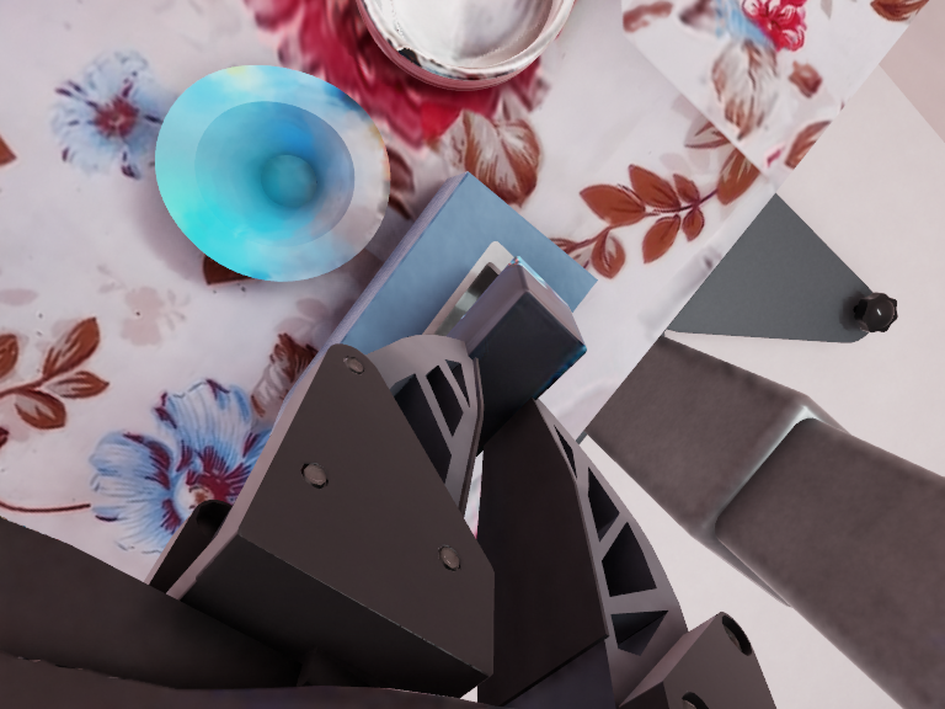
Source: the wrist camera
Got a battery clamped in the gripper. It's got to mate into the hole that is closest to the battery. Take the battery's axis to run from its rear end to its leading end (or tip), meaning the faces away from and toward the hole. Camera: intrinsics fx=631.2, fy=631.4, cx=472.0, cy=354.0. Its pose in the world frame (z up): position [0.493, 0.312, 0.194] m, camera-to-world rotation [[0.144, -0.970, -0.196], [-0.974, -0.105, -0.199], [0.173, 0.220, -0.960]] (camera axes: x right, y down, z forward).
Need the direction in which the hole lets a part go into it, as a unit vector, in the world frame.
[0.00, 0.00, -1.00]
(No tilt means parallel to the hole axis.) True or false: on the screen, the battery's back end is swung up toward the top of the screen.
False
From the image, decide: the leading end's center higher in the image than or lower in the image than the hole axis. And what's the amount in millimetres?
5 mm higher
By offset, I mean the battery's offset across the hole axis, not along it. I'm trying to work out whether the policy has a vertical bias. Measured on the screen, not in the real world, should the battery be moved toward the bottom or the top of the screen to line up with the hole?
Bottom
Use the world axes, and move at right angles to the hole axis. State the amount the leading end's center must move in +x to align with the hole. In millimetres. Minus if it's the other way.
-5
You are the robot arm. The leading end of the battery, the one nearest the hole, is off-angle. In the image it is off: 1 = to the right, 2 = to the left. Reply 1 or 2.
1
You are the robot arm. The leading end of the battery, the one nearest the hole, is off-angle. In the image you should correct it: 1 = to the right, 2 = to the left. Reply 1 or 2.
2
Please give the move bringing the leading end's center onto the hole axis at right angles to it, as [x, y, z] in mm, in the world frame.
[-5.4, 2.8, 0.0]
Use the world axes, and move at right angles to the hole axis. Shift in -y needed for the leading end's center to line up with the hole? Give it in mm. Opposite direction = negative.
-3
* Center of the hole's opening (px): (466, 354)
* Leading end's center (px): (487, 342)
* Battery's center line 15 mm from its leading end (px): (489, 369)
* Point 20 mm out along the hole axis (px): (480, 373)
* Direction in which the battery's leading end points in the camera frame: [-0.02, -0.42, 0.91]
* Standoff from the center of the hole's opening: 9 mm
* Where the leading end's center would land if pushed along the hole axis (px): (480, 335)
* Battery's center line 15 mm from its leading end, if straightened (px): (500, 356)
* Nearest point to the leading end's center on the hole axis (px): (472, 362)
